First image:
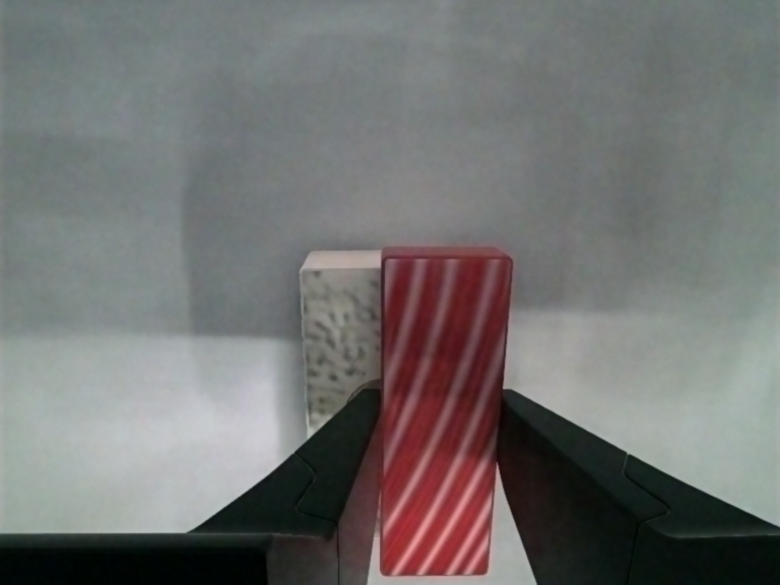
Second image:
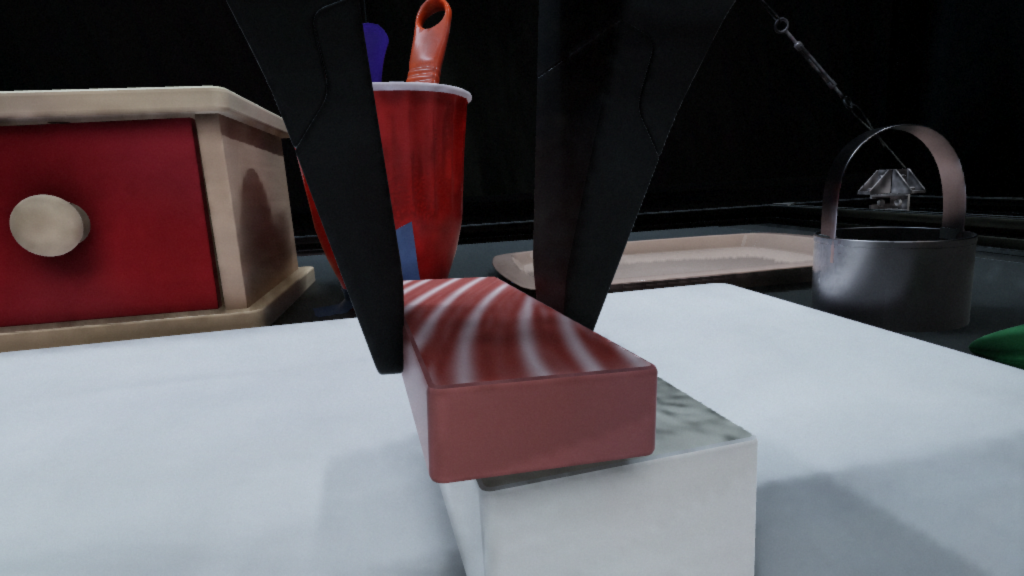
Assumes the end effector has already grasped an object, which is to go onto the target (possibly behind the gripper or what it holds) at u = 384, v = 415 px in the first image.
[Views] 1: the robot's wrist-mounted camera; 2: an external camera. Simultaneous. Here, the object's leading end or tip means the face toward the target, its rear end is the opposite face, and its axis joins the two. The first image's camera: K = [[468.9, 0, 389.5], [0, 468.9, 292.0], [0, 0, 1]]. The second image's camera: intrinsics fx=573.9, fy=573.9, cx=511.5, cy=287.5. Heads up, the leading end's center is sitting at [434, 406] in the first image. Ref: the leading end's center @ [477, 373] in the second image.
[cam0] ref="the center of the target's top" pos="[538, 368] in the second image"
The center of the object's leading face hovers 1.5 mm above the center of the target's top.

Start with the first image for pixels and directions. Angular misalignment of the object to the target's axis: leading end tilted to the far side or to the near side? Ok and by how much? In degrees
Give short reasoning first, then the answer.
Leading end at [434, 406]
10 mm back along its center line: [440, 430]
If it were straight, that would be at [442, 429]
The difference has a component of 0.2 px to the far side
At about 4.2 px/mm, that's 0.2 / 4.2 = 0.0 mm
Its rear end leans asin(0.0 / 10) = 0° that way
Answer: 0 degrees
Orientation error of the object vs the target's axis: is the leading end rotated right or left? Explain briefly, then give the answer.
Leading end at [434, 406]
10 mm back along its center line: [440, 430]
If it were straight, that would be at [442, 429]
The difference has a component of 2.6 px left
At about 4.75 px/mm, that's 2.6 / 4.75 = 0.5 mm
Its rear end leans asin(0.5 / 10) = 3° that way, so its leading end points right
Answer: Right
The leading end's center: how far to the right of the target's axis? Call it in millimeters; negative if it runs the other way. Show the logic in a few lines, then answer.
Leading end at [434, 406], target at [384, 415]
Gap along the axis ≈ 1.5 mm
Pushed straight on, it lands at [433, 403]
Its miss has a component of 50.4 px right
Scale that way ≈ 4.28 px/mm
Offset = 50.4 / 4.28 = 11.8 mm
Answer: 11.8
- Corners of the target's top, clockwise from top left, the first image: [298, 268], [469, 266], [456, 537], [311, 545]
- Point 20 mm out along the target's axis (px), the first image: [391, 468]
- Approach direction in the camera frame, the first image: [-0.07, -0.25, 0.96]
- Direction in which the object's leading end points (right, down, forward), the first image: [-0.02, -0.27, 0.96]
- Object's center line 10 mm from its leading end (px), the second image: [476, 314]
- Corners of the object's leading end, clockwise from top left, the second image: [388, 329], [497, 322], [660, 463], [431, 495]
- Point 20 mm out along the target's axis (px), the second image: [533, 255]
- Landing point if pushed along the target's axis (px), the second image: [478, 382]
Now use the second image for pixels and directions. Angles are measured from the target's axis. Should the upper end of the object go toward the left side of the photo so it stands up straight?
Yes
